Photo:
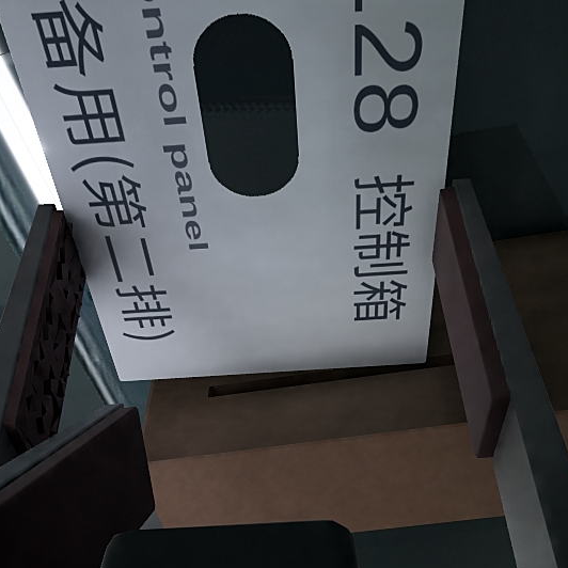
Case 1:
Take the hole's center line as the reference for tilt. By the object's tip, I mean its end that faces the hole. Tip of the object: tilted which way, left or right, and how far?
6° to the left
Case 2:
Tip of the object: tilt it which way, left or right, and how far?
6° to the right
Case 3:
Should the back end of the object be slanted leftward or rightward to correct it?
It should be slanted leftward.
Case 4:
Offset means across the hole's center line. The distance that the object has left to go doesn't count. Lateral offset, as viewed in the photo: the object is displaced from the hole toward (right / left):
Left
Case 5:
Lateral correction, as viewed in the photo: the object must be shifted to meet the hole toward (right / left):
Right
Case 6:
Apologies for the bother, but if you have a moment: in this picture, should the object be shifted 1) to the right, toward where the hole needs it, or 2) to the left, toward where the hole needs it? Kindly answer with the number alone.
1
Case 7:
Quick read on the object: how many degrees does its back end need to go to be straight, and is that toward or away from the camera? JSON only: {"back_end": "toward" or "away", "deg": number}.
{"back_end": "away", "deg": 7}
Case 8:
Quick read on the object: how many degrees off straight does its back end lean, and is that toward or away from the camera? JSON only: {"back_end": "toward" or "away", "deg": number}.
{"back_end": "toward", "deg": 7}
